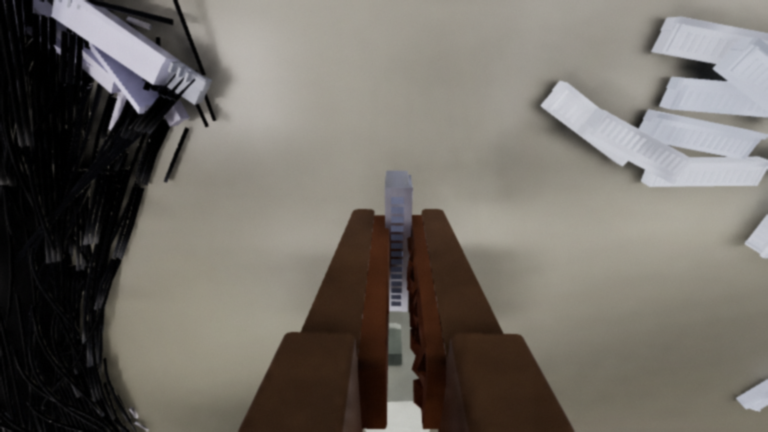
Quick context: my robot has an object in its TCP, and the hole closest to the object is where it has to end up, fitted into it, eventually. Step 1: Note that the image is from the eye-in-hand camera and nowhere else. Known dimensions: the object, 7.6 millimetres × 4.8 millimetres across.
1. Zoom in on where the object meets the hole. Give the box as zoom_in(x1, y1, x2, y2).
zoom_in(260, 172, 520, 432)
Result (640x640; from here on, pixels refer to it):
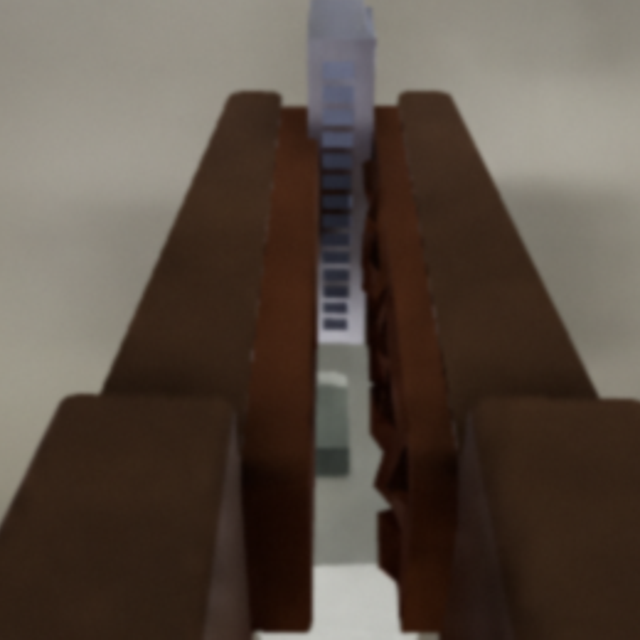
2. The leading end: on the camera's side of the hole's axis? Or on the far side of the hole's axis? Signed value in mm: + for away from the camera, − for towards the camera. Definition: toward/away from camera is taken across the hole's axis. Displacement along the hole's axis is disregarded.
0.8
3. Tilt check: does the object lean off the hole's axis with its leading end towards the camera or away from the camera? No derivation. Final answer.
towards
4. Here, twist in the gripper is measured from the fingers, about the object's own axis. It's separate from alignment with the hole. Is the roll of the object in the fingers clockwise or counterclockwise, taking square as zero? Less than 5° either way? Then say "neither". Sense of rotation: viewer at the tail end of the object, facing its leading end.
neither
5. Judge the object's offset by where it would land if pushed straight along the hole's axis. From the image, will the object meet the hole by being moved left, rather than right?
Yes
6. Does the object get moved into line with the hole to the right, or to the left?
left
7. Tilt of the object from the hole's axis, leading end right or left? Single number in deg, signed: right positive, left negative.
-9.0
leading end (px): (337, 312)
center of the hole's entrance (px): (307, 422)
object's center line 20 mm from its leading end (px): (339, 139)
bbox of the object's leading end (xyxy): [310, 282, 364, 345]
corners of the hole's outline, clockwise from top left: (270, 375), (347, 370), (349, 476), (264, 479)
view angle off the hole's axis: 27.3°
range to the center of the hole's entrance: 9.2 cm
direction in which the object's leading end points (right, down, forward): [0.01, 0.83, 0.55]
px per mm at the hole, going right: 9.4
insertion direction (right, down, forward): [0.14, 0.73, 0.67]
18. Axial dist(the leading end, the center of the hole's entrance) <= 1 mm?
no
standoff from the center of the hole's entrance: 17.4 mm
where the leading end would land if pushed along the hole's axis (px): (355, 402)
